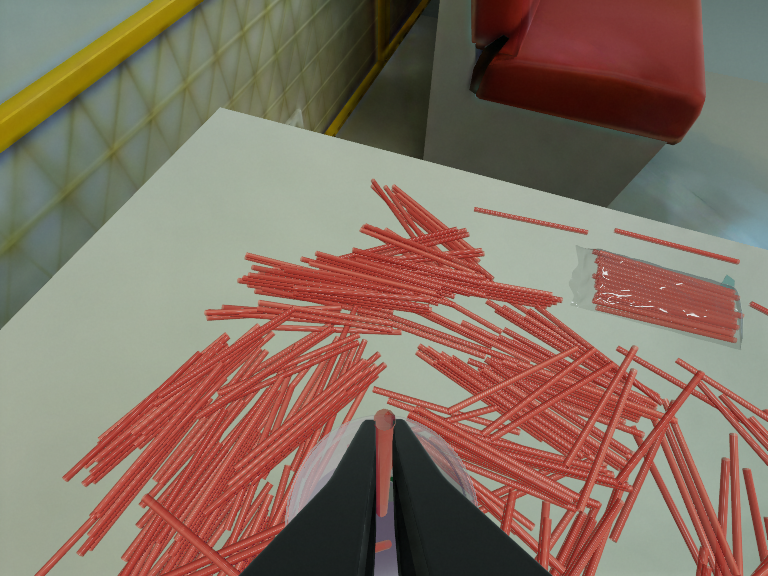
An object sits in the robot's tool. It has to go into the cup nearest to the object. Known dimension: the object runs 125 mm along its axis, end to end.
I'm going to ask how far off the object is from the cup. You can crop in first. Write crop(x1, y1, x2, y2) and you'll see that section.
crop(250, 286, 540, 576)
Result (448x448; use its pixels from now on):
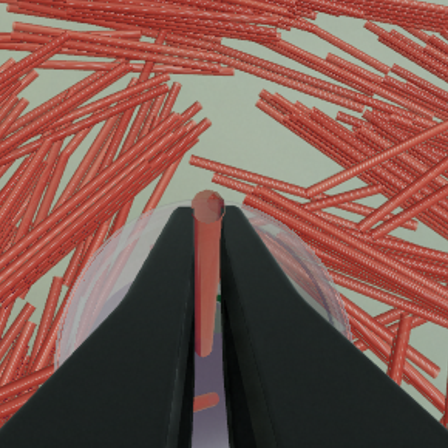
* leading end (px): (203, 347)
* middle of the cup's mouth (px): (205, 346)
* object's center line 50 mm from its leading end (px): (204, 311)
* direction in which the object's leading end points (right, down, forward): [-0.01, 0.60, 0.80]
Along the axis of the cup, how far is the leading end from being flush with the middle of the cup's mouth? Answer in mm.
Can't tell exactly when looking along the axis: roughly 0 to 22 mm. A look from the side would settle it.
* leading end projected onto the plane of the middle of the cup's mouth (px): (203, 347)
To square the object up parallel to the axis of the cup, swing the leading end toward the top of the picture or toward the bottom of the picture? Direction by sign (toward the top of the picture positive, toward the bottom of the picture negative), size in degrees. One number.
3
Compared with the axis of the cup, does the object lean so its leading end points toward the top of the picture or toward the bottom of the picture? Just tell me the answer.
down
